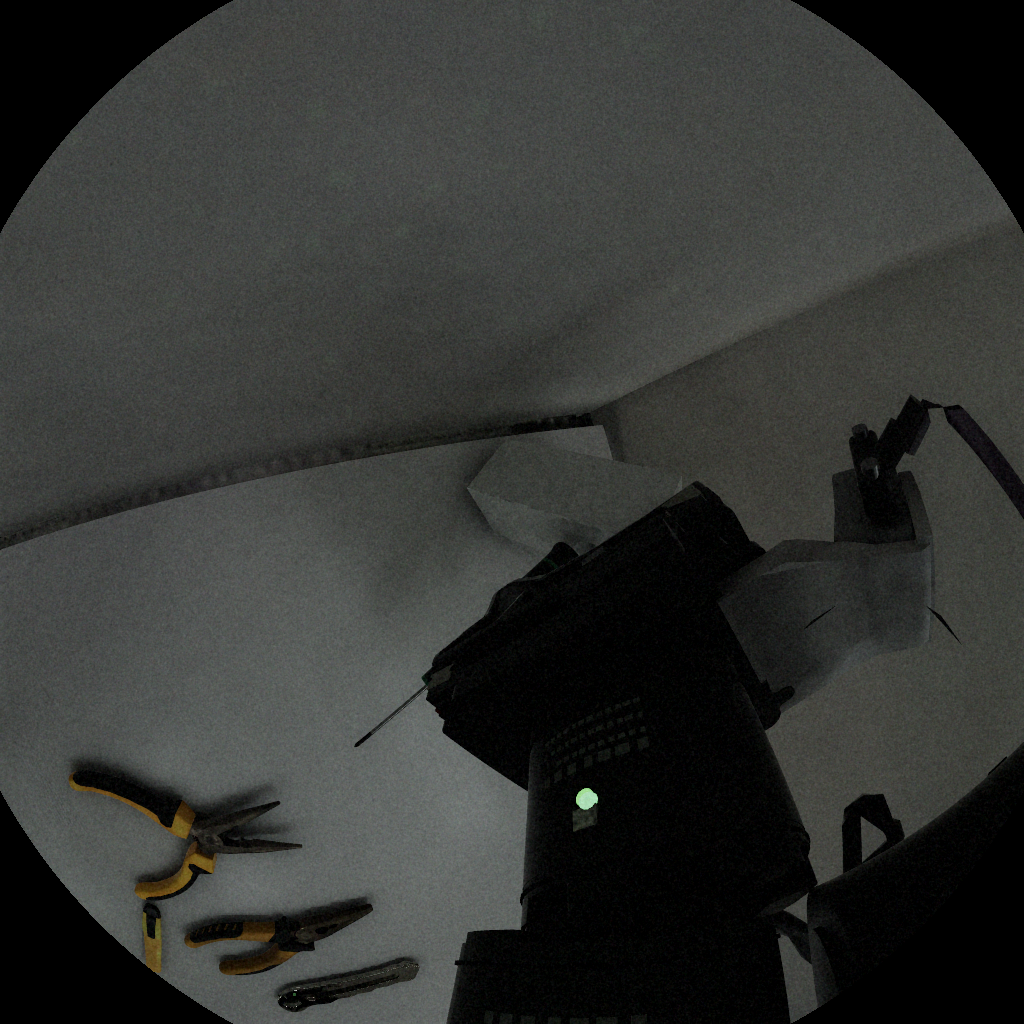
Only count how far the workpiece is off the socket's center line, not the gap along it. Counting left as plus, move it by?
-11.0 mm
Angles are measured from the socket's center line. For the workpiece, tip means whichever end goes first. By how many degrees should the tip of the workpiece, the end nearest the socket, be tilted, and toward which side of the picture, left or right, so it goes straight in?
14° to the left
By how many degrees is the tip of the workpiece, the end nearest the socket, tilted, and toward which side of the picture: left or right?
14° to the right
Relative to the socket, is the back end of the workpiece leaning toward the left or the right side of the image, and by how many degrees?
Toward the left side, 14 degrees
